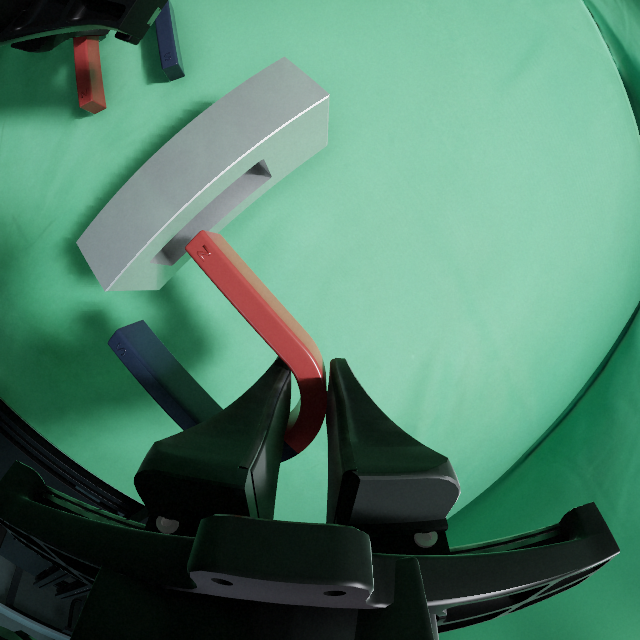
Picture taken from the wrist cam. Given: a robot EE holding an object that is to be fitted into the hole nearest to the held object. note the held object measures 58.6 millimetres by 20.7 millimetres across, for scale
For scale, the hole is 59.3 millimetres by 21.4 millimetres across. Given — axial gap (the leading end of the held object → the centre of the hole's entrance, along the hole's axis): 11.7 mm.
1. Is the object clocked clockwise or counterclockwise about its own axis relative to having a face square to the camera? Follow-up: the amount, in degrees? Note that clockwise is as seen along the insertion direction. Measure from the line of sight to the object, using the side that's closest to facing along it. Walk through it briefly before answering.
Across its leading end, its midline runs from (119, 336) to (211, 231)
Square to the camera, that would run from (104, 339) to (217, 239)
So it's rolled about 26° counterclockwise
Answer: 26° counterclockwise

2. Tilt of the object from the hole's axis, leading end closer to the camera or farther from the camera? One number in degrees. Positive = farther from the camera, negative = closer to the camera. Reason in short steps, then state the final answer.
If it were straight, the object would be seen about 71° from end-on
It's seen about 74° from end-on
Its back end leans 74 - 71 = 3° farther from the camera, so its leading end points closer to the camera
Answer: -3

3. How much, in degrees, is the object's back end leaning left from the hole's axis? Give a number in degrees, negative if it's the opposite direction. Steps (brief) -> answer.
Leading end at (159, 287)
50 mm back along its center line: (247, 386)
If it were straight, that would be at (242, 391)
The difference has a component of 5.6 px right
At about 2.64 px/mm, that's 5.6 / 2.64 = 2.1 mm
Its back end leans asin(2.1 / 50) = 2° that way, so its leading end points left
Answer: -2

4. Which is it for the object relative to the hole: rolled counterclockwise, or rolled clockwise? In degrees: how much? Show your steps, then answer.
Across its leading end, its midline runs from (119, 336) to (211, 231)
Matched to the hole, that would run from (116, 337) to (213, 231)
So it's rolled about 3° counterclockwise
Answer: 3° counterclockwise

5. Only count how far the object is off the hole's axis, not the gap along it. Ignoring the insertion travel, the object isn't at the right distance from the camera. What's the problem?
It's too close to the camera.
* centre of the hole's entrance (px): (211, 215)
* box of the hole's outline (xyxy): [148, 157, 272, 266]
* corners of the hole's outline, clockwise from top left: (148, 262), (263, 157), (272, 177), (172, 266)
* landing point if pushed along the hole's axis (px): (143, 264)
